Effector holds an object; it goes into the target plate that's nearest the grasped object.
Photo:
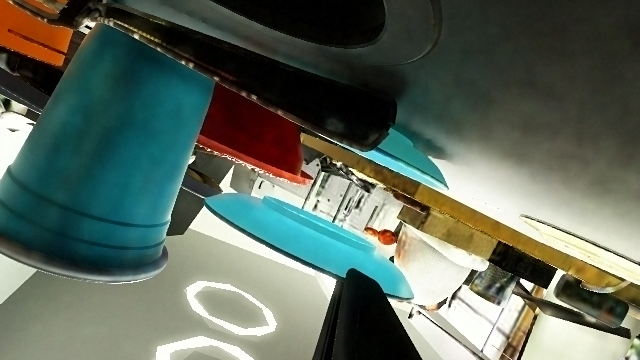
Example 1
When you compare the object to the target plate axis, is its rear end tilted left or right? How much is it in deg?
Right, 1 degree
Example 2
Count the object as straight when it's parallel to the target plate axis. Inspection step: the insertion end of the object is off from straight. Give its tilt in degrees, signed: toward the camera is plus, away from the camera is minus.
-5°
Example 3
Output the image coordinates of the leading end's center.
(320, 220)
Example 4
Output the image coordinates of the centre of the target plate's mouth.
(348, 144)
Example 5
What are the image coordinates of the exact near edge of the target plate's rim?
(349, 138)
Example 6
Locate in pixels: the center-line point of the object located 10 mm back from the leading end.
(311, 241)
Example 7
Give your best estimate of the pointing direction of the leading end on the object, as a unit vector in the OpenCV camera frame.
[0.42, -0.91, 0.03]
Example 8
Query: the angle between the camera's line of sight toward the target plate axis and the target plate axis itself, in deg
87 degrees
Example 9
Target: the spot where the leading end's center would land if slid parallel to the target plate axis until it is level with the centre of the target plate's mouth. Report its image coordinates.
(357, 147)
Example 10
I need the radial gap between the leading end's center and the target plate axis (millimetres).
12.6 mm
